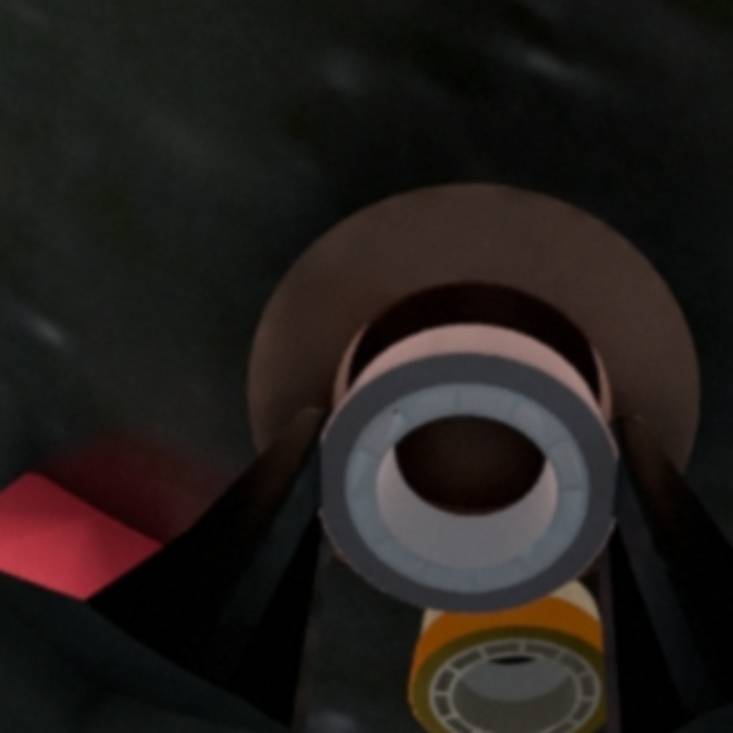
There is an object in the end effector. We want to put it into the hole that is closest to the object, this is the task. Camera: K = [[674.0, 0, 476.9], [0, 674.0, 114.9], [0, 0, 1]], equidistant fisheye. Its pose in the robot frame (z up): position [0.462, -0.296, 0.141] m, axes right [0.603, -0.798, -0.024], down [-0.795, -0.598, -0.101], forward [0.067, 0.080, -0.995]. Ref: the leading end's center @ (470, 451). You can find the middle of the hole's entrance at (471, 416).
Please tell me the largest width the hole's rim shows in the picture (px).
277 px
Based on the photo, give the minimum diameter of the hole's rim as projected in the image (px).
252 px
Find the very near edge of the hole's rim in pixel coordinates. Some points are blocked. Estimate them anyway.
(483, 281)
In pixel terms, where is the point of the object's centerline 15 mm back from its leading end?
(466, 489)
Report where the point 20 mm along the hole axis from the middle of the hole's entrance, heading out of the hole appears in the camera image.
(466, 464)
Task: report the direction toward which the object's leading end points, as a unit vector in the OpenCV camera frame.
[0.02, 0.11, 0.99]
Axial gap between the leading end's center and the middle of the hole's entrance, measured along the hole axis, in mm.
0.6 mm
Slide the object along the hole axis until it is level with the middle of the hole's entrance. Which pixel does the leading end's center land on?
(470, 449)
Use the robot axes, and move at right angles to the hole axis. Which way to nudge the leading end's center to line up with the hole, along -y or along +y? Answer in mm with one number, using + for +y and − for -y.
+3.6
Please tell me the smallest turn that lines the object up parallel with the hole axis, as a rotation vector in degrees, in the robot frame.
[0, 0, 0]
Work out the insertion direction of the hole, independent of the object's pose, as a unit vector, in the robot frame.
[0.00, 0.00, -1.00]
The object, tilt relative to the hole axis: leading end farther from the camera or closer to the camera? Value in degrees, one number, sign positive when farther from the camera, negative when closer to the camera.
0
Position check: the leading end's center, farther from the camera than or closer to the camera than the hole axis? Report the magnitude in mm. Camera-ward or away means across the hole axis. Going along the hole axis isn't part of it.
farther, 6.1 mm
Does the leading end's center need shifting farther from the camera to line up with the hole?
no
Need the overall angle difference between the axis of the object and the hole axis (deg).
0°
